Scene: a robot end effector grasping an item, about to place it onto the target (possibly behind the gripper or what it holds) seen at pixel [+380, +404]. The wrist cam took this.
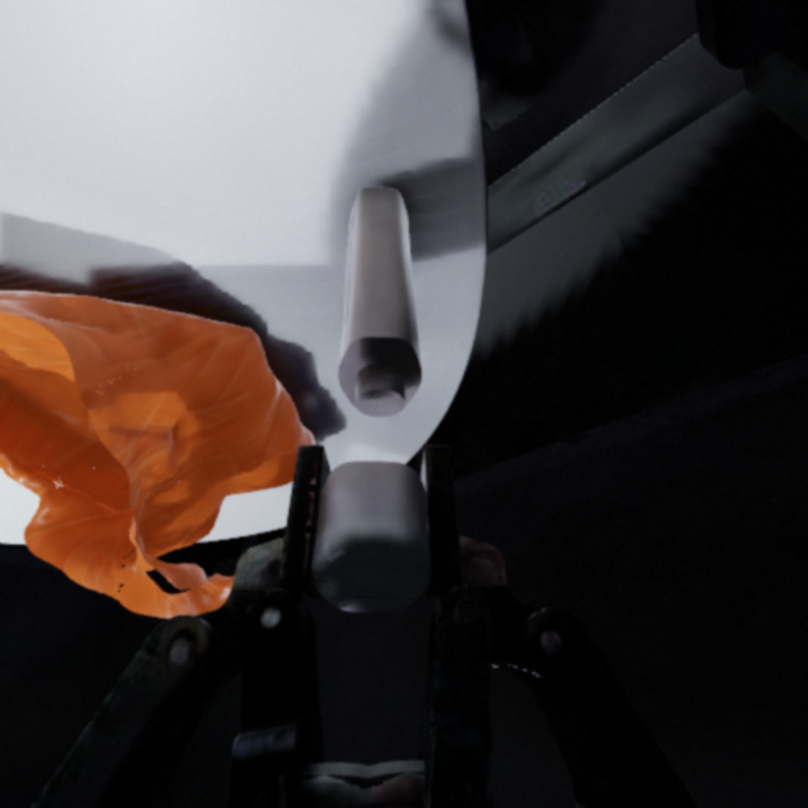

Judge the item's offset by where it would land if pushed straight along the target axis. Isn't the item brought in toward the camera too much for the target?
Yes
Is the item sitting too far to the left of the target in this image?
Yes
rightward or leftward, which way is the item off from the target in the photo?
leftward
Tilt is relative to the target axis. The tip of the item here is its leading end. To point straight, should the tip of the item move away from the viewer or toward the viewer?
toward
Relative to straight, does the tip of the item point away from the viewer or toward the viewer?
away
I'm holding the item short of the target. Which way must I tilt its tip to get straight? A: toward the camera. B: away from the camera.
A
